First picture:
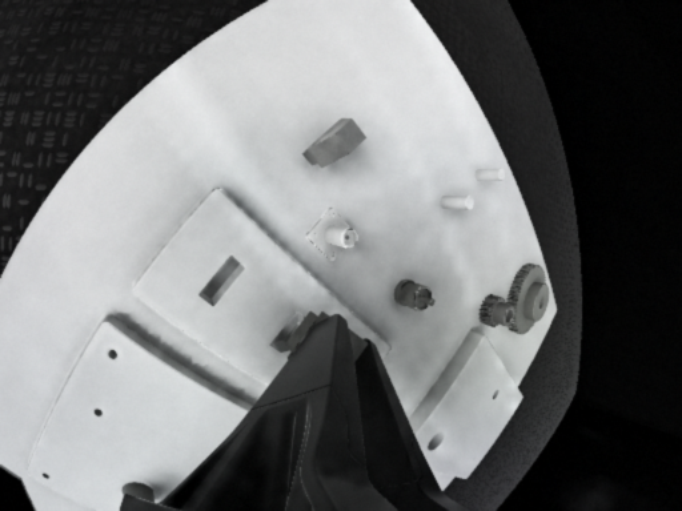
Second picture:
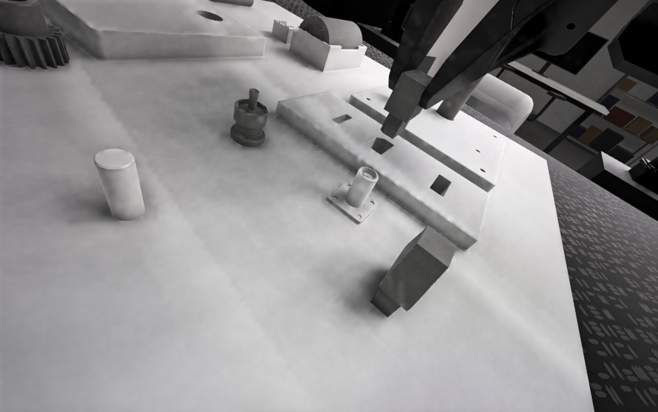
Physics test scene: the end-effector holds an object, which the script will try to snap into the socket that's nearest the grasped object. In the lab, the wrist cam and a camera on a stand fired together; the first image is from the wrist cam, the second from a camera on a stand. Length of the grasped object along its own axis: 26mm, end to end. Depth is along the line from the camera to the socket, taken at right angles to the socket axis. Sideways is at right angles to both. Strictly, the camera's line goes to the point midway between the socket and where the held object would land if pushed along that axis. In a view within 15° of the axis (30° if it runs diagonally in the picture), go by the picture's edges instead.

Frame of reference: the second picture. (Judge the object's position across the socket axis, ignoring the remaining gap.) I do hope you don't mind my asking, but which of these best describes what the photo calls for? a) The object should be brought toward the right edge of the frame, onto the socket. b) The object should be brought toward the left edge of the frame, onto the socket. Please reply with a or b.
b
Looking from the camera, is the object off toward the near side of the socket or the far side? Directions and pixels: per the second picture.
Near side
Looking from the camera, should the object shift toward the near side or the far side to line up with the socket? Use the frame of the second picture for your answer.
Far side
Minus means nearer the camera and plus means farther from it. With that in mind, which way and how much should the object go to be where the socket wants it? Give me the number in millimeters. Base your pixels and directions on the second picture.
+5 mm
